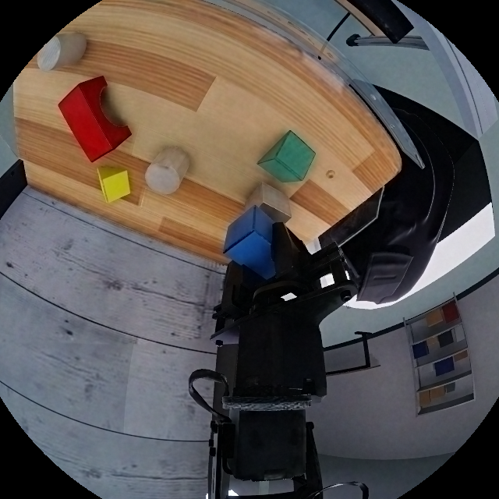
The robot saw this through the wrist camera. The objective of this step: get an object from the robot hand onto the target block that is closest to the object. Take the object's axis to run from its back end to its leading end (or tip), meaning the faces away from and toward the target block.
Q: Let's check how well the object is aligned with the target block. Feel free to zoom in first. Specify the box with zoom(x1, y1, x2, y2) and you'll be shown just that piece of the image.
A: zoom(190, 150, 320, 280)
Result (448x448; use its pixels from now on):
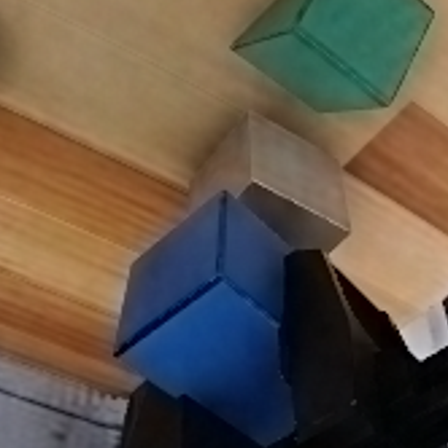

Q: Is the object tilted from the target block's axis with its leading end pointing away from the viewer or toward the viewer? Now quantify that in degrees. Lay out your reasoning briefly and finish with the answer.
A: If it were straight, the object would be seen about 50° from end-on
It's seen about 41° from end-on
Its back end leans 50 - 41 = 9° toward the viewer, so its leading end points away from the viewer
Answer: Away, 9 degrees

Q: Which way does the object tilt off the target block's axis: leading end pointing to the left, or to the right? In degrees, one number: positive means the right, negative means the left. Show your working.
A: Leading end at (271, 305)
20 mm back along its center line: (273, 370)
If it were straight, that would be at (274, 378)
The difference has a component of 0.3 px to the left
At about 4.83 px/mm, that's 0.3 / 4.83 = 0.1 mm
Its back end leans asin(0.1 / 20) = 0° that way
Answer: 0

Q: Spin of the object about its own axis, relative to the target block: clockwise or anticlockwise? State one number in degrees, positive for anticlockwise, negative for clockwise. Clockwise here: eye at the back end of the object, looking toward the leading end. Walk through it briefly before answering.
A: Across its leading end, its midline runs from (225, 336) to (320, 272)
Matched to the target block, that would run from (235, 343) to (309, 264)
So it's rolled about 13° clockwise
Answer: -13

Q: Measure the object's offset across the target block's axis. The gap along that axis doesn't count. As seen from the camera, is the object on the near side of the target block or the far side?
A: far

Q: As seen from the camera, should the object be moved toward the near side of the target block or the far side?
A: near

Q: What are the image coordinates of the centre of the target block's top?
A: (267, 244)

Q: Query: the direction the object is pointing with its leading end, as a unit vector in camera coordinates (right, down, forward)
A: [0.04, -0.70, 0.71]

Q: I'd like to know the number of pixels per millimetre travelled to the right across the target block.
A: 4.1

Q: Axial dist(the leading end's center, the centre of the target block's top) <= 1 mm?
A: No

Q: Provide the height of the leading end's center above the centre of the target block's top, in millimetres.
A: 18.0 mm

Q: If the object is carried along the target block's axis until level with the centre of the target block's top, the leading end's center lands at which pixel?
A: (268, 249)

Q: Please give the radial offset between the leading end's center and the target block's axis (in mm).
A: 1.6 mm
